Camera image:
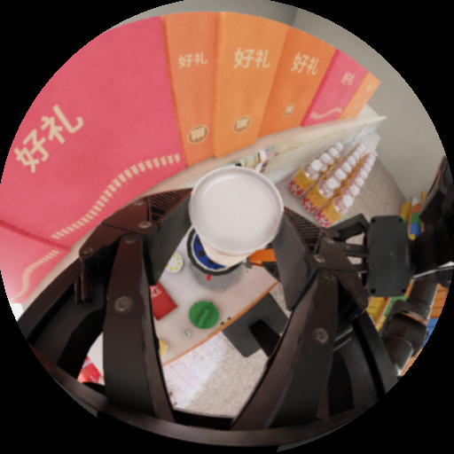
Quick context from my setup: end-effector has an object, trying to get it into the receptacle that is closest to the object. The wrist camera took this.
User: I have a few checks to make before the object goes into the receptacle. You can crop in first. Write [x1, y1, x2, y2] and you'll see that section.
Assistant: [160, 180, 270, 290]
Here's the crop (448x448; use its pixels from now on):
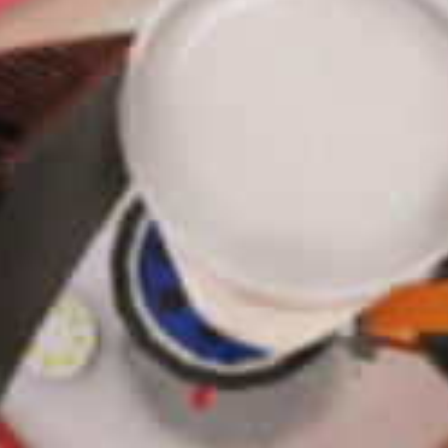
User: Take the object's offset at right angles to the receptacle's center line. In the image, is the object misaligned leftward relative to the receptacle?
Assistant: No
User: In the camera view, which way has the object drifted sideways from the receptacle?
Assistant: To the right
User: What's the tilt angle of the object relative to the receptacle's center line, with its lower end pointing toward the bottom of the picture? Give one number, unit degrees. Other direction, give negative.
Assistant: 0.4
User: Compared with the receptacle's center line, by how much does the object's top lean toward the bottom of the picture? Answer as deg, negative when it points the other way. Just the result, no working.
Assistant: -0.4
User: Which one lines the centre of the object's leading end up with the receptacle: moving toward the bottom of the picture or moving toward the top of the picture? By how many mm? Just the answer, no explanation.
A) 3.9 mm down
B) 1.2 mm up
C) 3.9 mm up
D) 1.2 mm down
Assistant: A
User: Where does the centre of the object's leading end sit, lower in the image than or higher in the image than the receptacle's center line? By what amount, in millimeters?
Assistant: 3.9 mm higher
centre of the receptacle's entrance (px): [232, 266]
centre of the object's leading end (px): [275, 250]
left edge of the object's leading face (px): [175, 248]
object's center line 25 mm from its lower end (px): [280, 230]
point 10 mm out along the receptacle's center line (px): [232, 259]
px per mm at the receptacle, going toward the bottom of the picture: 3.1
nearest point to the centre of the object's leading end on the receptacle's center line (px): [232, 262]
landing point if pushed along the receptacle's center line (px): [273, 254]
